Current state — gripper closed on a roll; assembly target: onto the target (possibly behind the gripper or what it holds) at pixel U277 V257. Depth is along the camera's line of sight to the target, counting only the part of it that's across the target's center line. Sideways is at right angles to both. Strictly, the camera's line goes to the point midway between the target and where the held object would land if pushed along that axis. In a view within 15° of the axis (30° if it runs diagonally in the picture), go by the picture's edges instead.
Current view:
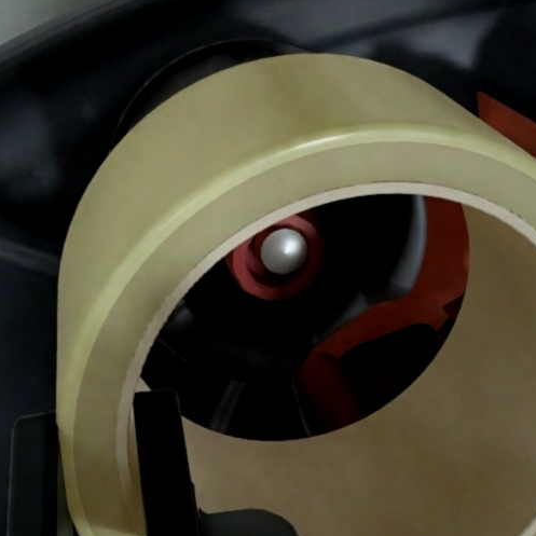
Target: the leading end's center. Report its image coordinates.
[297, 279]

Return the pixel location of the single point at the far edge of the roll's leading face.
[380, 455]

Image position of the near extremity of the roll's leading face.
[202, 76]

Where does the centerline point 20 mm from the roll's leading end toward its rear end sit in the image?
[322, 327]

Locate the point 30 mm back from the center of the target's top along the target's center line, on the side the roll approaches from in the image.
[305, 316]

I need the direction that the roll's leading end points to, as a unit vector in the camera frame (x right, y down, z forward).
[-0.19, -0.23, 0.95]

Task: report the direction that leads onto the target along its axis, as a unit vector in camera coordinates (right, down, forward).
[-0.16, -0.18, 0.97]

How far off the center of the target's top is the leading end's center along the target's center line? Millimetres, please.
22.9 mm

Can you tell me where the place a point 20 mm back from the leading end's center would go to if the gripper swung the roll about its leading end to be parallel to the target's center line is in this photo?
[319, 323]

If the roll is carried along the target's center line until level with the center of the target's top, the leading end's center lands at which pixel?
[277, 237]

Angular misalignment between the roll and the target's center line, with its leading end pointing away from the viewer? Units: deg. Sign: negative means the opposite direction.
-3

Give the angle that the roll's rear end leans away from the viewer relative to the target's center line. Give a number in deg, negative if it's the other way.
3

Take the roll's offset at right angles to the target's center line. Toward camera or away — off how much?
4.5 mm toward the camera.

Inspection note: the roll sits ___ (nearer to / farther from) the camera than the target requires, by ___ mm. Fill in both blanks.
Nearer to, 4.5 mm

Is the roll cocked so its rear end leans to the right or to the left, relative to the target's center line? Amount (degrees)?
1° right
